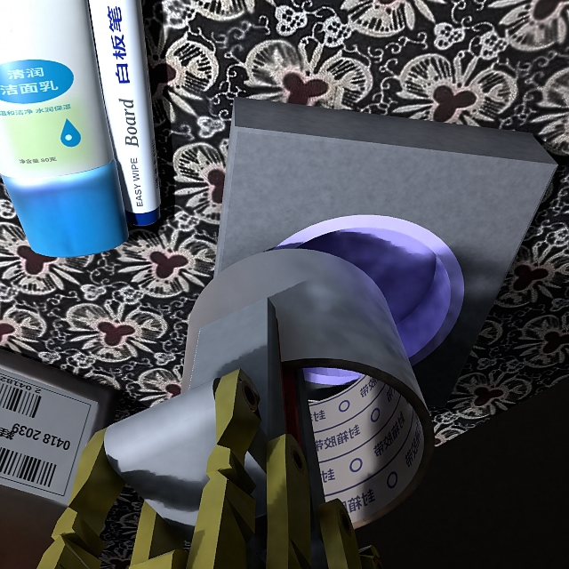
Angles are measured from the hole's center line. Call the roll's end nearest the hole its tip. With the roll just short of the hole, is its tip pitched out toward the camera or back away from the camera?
Back away from the camera
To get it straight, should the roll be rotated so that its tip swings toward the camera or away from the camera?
Toward the camera
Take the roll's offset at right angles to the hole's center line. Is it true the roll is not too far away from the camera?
Yes
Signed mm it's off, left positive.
26.5 mm
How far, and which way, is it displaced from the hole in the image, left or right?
26.5 mm left
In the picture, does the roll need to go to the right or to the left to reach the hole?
It needs to go to the right.
